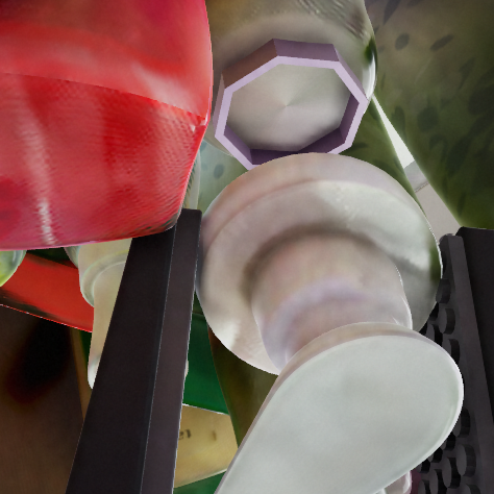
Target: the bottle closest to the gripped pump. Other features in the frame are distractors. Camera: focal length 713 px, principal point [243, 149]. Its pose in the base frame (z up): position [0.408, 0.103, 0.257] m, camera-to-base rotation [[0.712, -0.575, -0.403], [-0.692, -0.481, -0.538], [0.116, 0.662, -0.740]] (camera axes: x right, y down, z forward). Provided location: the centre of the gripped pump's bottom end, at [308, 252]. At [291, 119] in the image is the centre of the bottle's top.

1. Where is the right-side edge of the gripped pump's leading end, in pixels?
[423, 224]
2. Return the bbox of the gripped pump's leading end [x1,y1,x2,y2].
[191, 149, 422, 340]
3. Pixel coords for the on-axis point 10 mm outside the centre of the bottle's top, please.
[301, 159]
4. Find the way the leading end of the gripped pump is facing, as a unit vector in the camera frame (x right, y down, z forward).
[-0.07, -0.47, 0.88]
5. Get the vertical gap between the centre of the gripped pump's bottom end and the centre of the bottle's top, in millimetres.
31.3
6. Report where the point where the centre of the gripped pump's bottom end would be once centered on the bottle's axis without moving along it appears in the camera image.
[329, 264]
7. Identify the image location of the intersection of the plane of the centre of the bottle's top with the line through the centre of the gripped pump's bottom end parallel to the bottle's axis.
[273, 107]
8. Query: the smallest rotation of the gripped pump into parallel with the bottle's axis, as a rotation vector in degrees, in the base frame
[12, -8, 0]
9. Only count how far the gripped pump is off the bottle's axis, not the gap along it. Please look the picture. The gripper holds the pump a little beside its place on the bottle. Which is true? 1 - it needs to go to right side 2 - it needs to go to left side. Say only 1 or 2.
1
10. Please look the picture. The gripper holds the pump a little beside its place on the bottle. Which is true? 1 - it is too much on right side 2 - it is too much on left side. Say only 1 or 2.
2
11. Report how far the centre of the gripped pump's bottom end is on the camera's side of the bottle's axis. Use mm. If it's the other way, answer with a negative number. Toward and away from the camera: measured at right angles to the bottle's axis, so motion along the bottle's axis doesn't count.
3.5
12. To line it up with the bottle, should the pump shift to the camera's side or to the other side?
the other side
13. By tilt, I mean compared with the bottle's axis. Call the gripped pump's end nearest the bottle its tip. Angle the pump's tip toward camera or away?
toward
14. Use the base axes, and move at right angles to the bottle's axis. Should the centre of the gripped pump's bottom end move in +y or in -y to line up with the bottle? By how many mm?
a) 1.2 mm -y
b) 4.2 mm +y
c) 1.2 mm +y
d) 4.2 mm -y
d
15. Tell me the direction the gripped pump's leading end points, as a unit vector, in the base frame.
[-0.13, -0.21, -0.97]
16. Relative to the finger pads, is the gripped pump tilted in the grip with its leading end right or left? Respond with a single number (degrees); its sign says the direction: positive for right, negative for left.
-4
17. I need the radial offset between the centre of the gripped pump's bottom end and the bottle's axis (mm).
4.2
